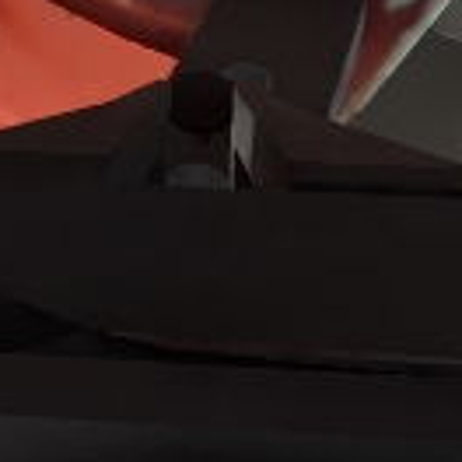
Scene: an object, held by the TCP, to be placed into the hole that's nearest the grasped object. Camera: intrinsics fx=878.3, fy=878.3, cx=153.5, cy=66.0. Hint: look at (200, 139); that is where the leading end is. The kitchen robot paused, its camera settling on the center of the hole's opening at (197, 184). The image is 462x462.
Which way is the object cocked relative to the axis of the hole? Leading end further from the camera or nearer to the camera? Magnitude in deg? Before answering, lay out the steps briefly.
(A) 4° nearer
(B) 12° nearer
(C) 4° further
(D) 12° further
Leading end at (200, 139)
10 mm back along its center line: (201, 109)
If it were straight, that would be at (202, 101)
The difference has a component of 7.3 px nearer to the camera
At about 3.46 px/mm, that's 7.3 / 3.46 = 2.1 mm
Its tail end leans asin(2.1 / 10) = 12° that way, so its leading end points further from the camera
=> D
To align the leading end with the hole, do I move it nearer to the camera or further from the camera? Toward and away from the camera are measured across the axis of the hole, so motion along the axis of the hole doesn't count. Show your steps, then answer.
Leading end at (200, 139), hole at (197, 184)
Gap along the axis ≈ 14.9 mm
Pushed straight in, it lands at (198, 192)
Its miss has a component of 7.7 px nearer to the camera
Scale that way ≈ 3.49 px/mm
Offset = 7.7 / 3.49 = 2.2 mm
=> Further
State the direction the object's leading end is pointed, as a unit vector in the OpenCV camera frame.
[0.02, 0.64, 0.77]
